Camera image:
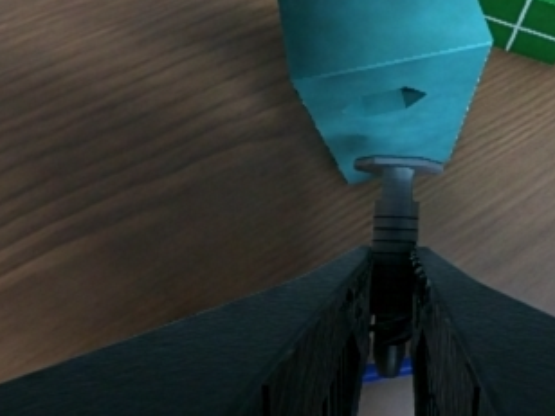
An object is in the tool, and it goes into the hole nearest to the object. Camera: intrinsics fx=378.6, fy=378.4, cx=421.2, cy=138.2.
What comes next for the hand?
Swing the object's tail end 17° right and 4° towards the camera, pivoting on its leading end. Shift the object 8.1 mm away from the camera. Then guide it straight in.
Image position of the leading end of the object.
[399, 160]
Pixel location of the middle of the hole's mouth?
[384, 102]
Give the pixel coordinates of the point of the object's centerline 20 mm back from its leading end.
[394, 245]
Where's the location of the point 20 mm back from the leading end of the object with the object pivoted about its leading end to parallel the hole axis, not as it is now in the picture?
[419, 242]
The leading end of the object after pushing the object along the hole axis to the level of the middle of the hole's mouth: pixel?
[381, 89]
